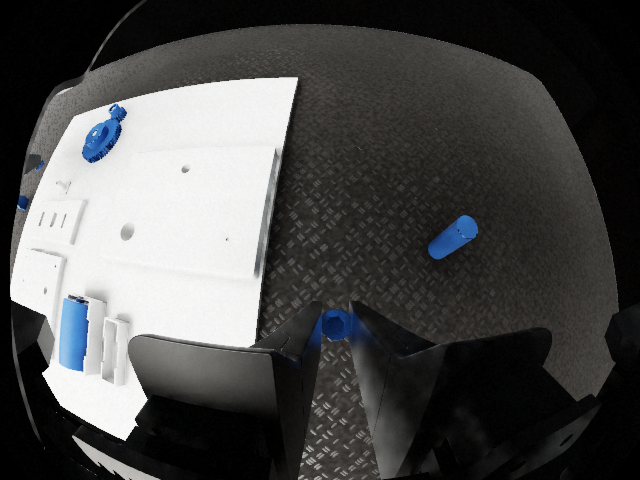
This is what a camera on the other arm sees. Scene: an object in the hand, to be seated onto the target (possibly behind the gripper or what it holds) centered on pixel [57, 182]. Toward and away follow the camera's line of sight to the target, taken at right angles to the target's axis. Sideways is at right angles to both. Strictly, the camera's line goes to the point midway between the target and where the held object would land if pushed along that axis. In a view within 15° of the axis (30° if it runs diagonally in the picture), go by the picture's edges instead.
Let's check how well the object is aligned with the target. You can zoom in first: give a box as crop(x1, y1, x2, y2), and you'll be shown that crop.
crop(10, 130, 110, 230)
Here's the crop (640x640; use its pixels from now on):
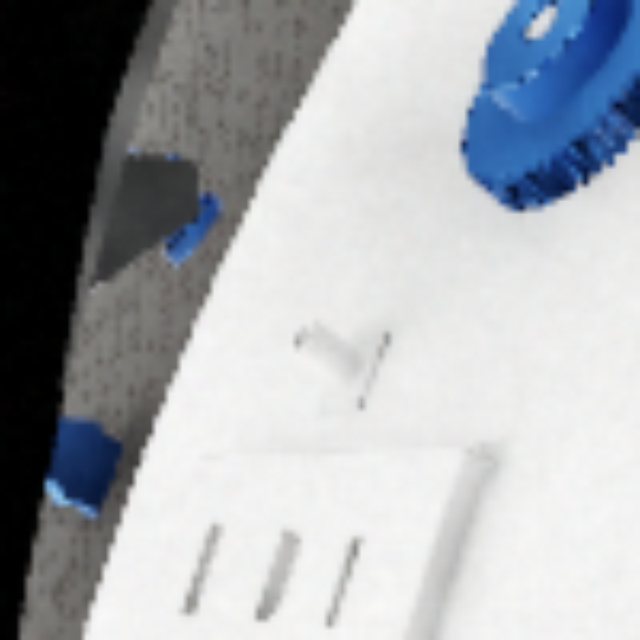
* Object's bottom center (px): (198, 233)
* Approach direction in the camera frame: [0.01, 0.32, 0.95]
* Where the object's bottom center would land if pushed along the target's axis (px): (303, 313)
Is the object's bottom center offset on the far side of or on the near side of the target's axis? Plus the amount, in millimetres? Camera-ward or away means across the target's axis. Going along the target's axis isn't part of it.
Hard to tell from this view: probably between 5.0 mm to the near side and 9.0 mm to the far side. I'd look again from closer, or from another side.
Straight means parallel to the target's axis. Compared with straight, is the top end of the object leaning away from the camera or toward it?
Away
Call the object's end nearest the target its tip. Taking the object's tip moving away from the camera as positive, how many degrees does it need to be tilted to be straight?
9°
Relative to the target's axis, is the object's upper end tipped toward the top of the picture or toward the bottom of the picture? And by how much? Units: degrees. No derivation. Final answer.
Up, 8°
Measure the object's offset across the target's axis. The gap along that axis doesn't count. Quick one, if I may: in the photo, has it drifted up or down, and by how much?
Up, 3.6 mm
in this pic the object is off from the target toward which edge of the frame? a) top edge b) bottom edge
a
